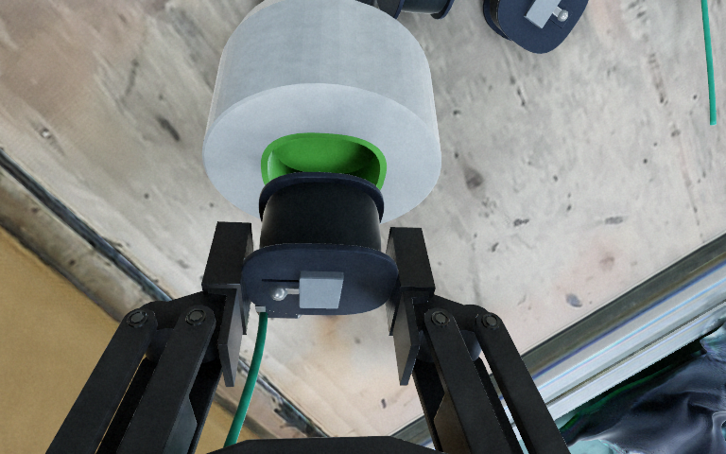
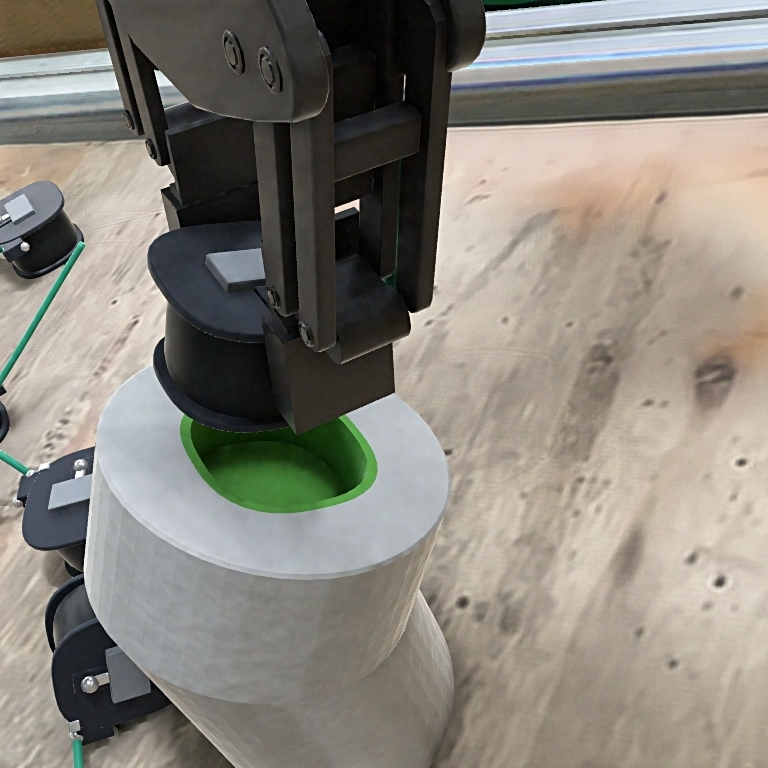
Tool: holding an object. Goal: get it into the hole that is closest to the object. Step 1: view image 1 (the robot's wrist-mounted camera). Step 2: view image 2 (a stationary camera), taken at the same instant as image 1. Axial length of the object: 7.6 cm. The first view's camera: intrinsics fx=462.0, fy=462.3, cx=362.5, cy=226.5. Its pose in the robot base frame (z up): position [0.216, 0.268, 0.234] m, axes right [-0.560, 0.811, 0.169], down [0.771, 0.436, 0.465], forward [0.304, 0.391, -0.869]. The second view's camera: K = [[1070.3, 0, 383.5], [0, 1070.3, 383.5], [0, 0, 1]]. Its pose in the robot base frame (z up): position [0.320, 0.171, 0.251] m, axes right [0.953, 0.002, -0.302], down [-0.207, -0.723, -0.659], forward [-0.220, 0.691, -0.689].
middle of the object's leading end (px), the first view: (321,210)
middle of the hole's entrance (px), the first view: (324,175)
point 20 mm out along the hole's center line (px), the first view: (322,234)
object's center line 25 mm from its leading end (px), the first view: (319,301)
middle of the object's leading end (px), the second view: (245,376)
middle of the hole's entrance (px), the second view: (279,445)
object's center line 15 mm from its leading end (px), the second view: (256,305)
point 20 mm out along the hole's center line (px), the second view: (298,362)
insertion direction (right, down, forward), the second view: [-0.22, 0.80, 0.56]
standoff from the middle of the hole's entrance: 19.0 mm
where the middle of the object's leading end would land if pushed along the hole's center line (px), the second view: (230,456)
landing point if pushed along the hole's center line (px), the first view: (323,152)
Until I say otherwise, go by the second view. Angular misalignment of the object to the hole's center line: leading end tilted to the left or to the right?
right
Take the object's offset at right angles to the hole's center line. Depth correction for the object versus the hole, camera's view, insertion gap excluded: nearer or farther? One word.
farther
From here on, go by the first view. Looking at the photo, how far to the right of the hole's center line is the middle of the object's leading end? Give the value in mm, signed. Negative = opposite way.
-0.3
